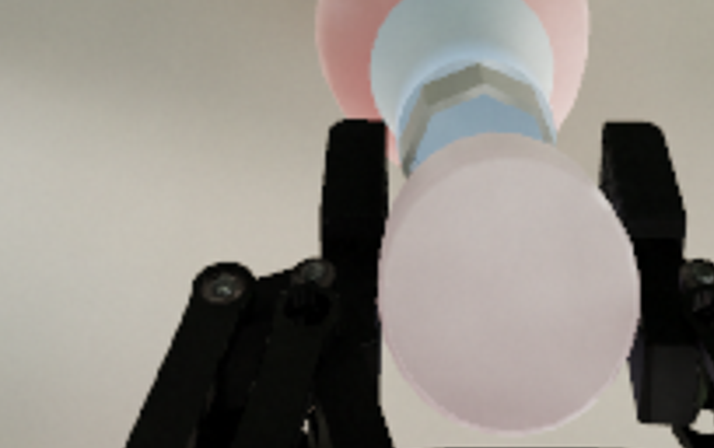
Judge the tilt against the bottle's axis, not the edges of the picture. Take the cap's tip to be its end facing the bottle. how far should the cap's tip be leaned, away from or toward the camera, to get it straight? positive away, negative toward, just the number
-8.9°
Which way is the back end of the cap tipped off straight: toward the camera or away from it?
The back end is tipped toward the camera.
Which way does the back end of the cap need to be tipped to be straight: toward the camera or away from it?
The back end needs to be tipped away from the camera.
